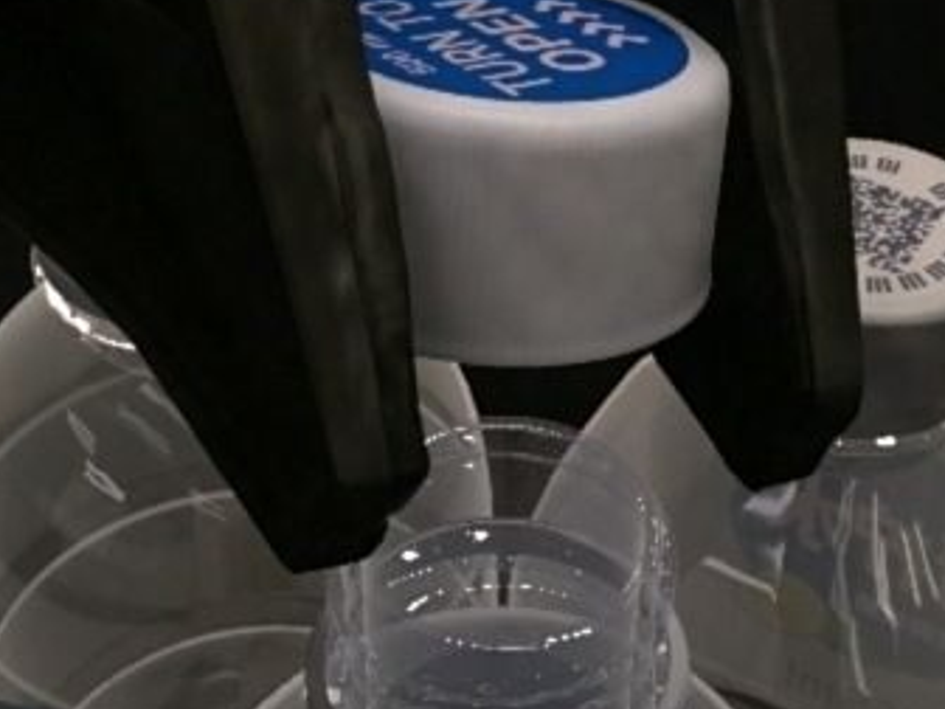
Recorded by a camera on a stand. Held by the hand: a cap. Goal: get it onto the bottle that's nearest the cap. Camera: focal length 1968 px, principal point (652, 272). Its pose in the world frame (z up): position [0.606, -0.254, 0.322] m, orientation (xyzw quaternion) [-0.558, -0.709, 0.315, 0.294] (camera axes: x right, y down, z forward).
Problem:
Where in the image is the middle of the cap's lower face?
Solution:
(488, 260)
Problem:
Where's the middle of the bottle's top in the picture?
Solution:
(502, 523)
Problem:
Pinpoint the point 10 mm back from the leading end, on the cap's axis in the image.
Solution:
(498, 127)
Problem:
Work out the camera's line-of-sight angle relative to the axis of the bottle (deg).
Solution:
44
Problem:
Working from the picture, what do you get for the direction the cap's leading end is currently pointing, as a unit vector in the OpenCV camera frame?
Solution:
[-0.11, 0.90, 0.43]
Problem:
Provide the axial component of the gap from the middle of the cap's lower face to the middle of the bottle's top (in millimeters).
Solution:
24.3
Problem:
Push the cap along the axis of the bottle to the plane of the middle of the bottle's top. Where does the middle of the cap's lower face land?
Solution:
(484, 506)
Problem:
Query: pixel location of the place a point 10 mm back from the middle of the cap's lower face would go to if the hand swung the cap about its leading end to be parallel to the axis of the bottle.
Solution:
(490, 143)
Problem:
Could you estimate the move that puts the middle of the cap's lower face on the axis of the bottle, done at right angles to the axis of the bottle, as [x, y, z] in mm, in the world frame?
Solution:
[1.4, 1.9, 0.0]
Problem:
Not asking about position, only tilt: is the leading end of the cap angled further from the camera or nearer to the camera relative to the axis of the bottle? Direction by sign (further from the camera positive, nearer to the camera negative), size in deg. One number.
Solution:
-14
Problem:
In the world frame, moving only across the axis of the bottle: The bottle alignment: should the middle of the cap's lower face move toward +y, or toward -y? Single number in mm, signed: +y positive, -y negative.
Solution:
1.9
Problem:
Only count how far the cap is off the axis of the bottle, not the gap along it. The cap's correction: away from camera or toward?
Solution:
Toward the camera.
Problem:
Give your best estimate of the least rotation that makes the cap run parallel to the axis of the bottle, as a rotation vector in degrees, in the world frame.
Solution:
[0, 14, 0]
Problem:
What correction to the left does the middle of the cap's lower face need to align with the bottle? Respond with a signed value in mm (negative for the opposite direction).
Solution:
-1.5
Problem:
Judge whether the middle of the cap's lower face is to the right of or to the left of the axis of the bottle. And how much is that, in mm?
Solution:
1.5 mm left
